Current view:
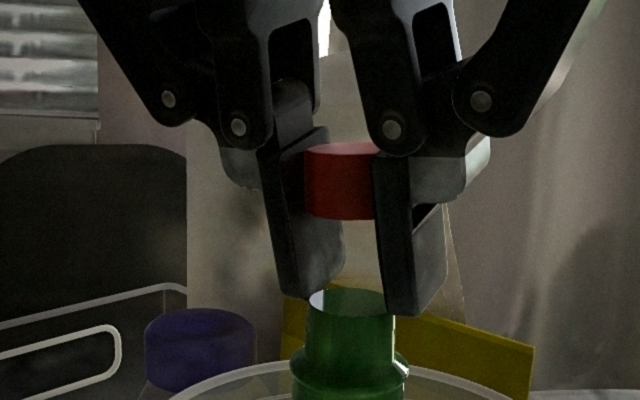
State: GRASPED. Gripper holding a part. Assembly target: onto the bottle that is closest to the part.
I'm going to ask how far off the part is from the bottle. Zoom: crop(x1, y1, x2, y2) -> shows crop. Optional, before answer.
crop(190, 100, 490, 400)
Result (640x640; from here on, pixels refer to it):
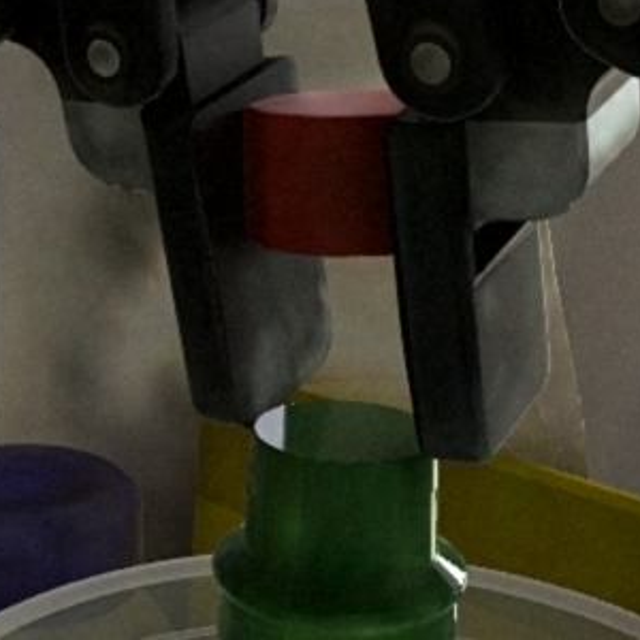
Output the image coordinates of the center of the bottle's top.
(345, 429)
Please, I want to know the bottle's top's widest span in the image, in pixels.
188 px
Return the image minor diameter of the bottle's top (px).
63 px
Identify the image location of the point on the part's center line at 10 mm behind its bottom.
(355, 142)
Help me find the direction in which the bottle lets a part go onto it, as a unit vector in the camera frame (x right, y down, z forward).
[-0.04, 0.98, 0.21]
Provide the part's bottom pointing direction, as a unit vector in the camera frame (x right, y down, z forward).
[0.03, 0.98, 0.19]
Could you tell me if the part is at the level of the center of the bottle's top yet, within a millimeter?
No
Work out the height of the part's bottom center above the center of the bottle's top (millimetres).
21 mm
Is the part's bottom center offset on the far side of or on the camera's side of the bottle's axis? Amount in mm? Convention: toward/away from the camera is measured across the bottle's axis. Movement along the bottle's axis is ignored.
Far side, 3 mm
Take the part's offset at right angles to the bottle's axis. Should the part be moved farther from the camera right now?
No
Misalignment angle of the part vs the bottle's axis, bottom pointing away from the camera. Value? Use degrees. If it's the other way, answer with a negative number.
-1
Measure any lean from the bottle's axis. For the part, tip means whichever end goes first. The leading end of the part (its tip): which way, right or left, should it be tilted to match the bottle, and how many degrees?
Left, 5°
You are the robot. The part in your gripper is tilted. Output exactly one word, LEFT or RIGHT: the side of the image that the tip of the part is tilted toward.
RIGHT
